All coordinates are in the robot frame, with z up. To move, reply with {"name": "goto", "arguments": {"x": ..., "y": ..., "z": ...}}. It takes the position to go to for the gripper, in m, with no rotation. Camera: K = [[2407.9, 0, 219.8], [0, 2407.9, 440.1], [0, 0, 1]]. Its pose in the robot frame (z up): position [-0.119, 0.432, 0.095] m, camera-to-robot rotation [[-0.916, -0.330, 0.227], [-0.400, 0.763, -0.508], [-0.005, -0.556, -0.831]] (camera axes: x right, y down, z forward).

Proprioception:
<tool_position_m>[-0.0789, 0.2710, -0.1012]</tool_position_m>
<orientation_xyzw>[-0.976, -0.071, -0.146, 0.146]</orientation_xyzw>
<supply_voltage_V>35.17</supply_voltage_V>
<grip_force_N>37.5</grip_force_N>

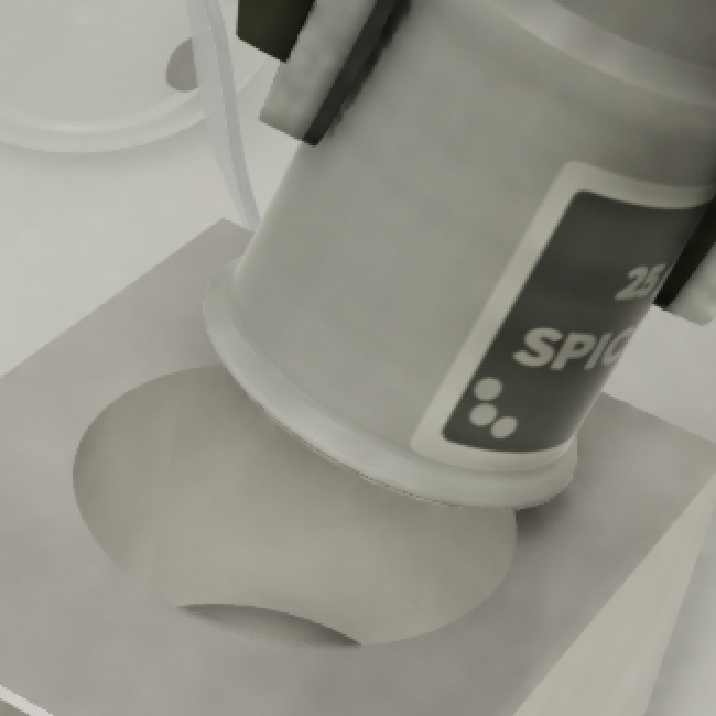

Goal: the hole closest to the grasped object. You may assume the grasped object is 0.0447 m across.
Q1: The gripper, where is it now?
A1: [-0.0789, 0.2710, -0.1012]
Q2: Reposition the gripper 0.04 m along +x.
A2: {"name": "goto", "arguments": {"x": -0.0389, "y": 0.2710, "z": -0.1012}}
